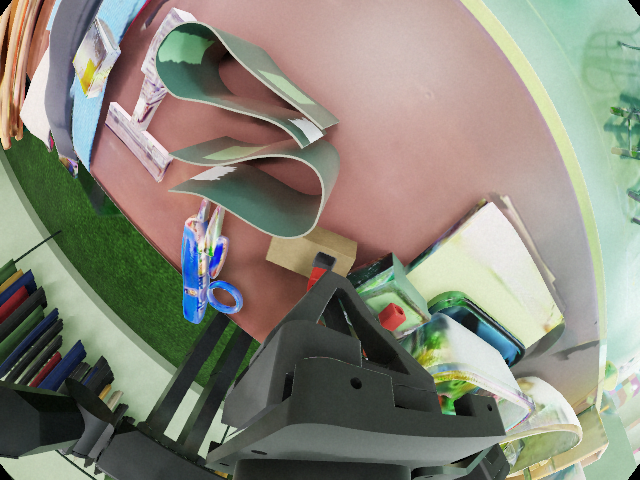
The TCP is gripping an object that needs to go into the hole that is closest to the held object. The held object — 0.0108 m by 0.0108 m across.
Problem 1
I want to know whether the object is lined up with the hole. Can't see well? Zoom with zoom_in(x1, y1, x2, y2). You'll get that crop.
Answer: zoom_in(270, 200, 370, 300)
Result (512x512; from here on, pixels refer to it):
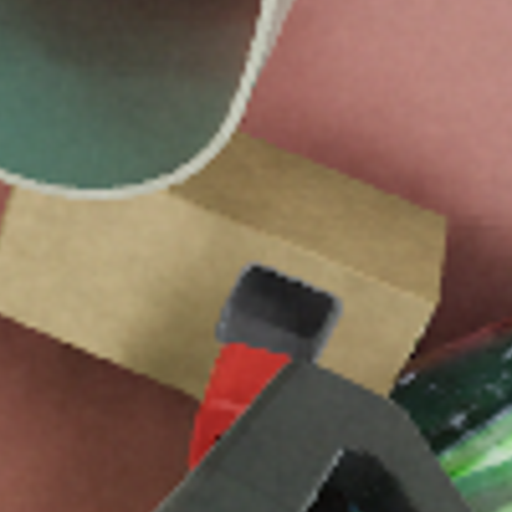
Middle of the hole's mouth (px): (277, 320)
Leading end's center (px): (261, 387)
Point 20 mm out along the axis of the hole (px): (246, 424)
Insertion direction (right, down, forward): [0.18, -0.46, 0.87]
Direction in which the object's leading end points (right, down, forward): [0.17, -0.45, 0.88]
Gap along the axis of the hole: 8.0 mm
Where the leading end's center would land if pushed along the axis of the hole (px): (273, 348)
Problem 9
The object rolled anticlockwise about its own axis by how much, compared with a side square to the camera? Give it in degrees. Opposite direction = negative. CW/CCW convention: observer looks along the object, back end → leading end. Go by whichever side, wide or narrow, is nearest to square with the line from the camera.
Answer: 3
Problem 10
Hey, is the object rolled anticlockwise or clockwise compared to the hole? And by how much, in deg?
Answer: 10 degrees anticlockwise
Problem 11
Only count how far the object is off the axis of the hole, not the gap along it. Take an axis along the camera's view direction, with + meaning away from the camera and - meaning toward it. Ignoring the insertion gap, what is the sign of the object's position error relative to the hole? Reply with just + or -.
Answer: +
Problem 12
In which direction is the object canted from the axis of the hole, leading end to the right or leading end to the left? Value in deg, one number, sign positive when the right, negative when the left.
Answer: 0
